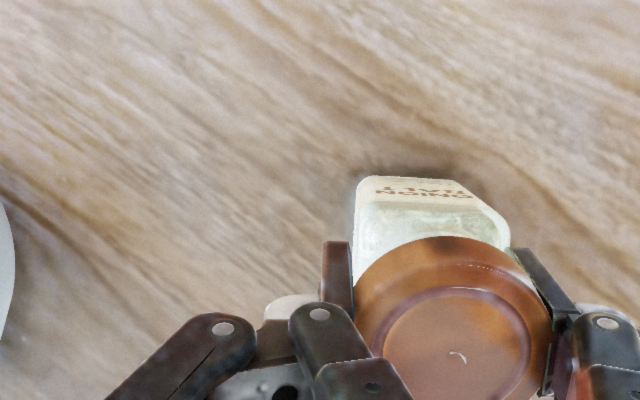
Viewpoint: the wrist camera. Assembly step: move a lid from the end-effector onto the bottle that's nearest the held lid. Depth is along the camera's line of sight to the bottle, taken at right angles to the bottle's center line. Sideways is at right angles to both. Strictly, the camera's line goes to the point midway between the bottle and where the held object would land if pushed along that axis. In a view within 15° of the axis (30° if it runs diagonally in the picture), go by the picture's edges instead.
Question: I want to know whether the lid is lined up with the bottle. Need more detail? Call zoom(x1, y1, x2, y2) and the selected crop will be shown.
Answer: zoom(270, 80, 590, 400)
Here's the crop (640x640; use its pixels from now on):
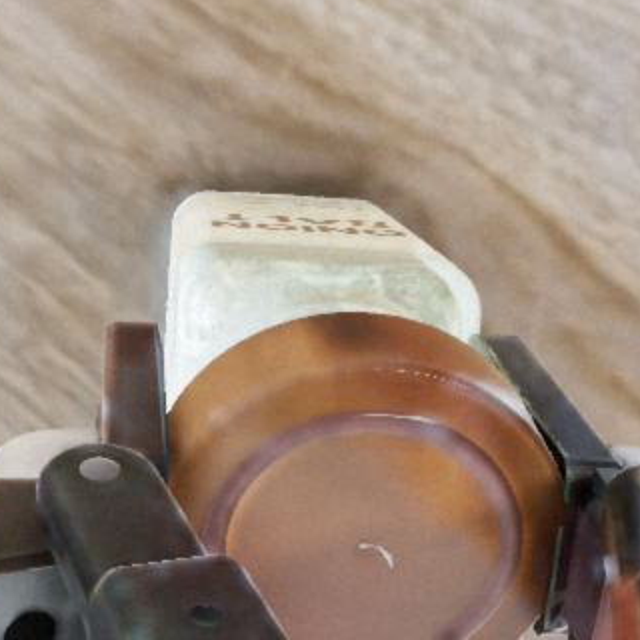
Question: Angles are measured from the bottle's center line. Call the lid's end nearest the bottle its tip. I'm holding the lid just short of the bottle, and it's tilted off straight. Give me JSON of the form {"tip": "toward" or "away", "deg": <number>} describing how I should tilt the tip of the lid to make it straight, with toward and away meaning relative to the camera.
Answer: {"tip": "away", "deg": 15}
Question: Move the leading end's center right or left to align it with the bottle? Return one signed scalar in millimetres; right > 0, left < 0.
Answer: 0
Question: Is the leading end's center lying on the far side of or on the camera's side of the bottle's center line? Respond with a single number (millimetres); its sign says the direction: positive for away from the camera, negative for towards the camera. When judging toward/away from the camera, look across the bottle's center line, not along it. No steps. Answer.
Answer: 1
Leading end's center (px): (342, 484)
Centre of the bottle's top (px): (335, 456)
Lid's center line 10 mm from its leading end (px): (357, 537)
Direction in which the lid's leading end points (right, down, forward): [0.01, -0.39, 0.92]
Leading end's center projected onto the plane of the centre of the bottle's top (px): (333, 461)
